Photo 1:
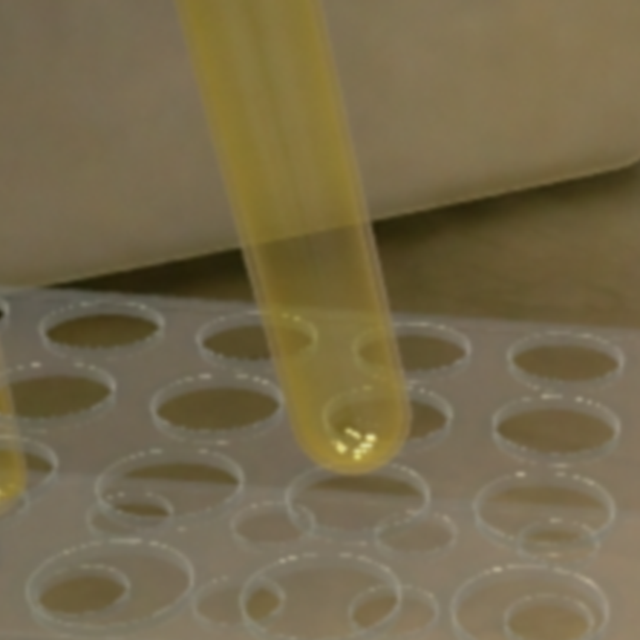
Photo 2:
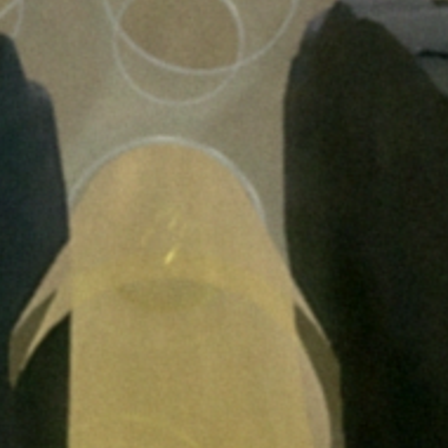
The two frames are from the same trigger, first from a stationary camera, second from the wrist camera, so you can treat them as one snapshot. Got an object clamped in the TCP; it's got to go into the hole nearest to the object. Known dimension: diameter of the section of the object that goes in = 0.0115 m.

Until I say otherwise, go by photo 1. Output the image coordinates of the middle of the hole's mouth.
[358, 494]
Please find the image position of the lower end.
[364, 467]
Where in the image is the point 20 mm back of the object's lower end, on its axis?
[315, 273]
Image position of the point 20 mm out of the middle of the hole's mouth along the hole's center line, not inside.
[349, 305]
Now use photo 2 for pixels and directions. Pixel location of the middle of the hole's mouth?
[163, 240]
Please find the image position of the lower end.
[165, 226]
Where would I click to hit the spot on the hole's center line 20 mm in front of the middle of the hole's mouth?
[181, 211]
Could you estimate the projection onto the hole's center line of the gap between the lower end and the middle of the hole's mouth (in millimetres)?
3.0
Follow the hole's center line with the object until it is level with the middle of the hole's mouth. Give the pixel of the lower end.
[162, 230]
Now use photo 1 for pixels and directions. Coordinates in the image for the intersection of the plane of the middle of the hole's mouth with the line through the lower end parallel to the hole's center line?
[365, 493]
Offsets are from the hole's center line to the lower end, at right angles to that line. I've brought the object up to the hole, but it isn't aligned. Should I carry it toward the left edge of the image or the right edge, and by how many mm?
The left edge, 0.7 mm
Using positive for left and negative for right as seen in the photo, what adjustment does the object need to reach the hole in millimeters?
+0.7 mm
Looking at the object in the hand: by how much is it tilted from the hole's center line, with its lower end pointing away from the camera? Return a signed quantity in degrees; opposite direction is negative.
-3.6
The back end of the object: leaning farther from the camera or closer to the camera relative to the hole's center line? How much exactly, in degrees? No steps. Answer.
3.6° farther
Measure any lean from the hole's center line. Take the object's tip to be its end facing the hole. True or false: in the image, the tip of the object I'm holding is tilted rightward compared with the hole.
True
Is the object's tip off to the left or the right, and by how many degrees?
The right, 10.3°
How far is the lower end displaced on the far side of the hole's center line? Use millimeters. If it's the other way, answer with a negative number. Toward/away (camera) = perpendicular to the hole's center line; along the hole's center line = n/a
0.0
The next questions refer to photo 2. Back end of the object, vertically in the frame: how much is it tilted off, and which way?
10.5°, down
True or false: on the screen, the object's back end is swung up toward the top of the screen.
False
